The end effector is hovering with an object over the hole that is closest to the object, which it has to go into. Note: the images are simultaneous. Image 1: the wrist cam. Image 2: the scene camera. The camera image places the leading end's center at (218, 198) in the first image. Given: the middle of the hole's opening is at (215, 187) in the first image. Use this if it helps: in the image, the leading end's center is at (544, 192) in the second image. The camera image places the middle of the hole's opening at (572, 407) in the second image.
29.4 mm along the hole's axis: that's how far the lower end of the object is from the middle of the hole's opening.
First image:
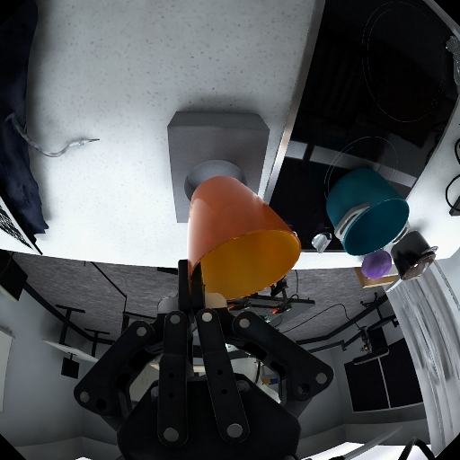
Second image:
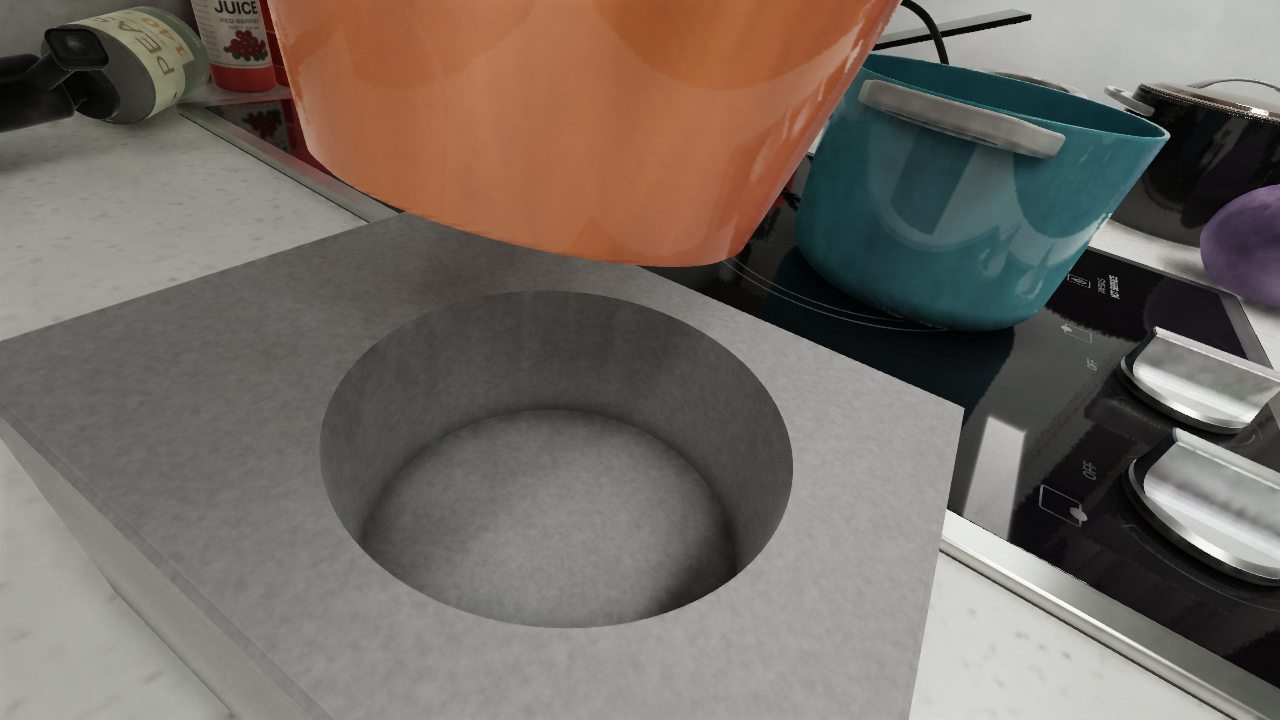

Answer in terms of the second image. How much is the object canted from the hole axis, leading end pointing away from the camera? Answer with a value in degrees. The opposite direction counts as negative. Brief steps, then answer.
If it were straight, the object would be seen about 68° from end-on
It's seen about 79° from end-on
Its rear end leans 79 - 68 = 11° further from the camera, so its leading end points nearer to the camera
So: -11
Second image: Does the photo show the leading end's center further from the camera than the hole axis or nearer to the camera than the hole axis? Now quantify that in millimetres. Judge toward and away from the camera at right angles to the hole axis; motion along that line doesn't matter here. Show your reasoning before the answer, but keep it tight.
The second image: leading end at (544, 192), hole at (572, 407)
The first image: leading end at (218, 198), hole at (215, 187)
Let g be the gap along the axis, d the offset away from the second image's camera, and s the offset to the right in the second image
s ≈ -6.2 mm
In the second image it looks 25.6 mm out along the axis: 0.74 g + 0.68 d + 0.03 s = 25.6
In the first image it looks 10.1 mm out along the axis: 0.58 g - 0.43 d + 0.7 s = 10.1
Solving: g = 29.3 mm, d = 6.0 mm
So: 6.0 mm further
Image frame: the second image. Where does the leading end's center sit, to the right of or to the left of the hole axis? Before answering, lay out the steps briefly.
Leading end at (544, 192), hole at (572, 407)
Gap along the axis ≈ 29.4 mm
Pushed straight in, it lands at (533, 377)
Its miss has a component of 41.6 px to the left
Scale that way ≈ 6.75 px/mm
Offset = 41.6 / 6.75 = 6.2 mm
So: left
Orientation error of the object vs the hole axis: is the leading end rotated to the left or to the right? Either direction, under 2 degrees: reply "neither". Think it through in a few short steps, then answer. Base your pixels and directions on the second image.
Leading end at (544, 192)
10 mm back along its center line: (560, 105)
If it were straight, that would be at (549, 106)
The difference has a component of 10.5 px to the right
At about 9.02 px/mm, that's 10.5 / 9.02 = 1.2 mm
Its rear end leans asin(1.2 / 10) = 7° that way, so its leading end points to the left
So: left
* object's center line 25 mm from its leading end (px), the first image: (226, 217)
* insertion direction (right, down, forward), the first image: [-0.07, -0.73, 0.68]
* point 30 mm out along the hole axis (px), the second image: (595, 215)
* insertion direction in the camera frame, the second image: [-0.16, 0.79, 0.60]
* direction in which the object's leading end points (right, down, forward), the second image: [-0.26, 0.87, 0.42]
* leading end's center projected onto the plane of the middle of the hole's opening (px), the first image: (217, 181)
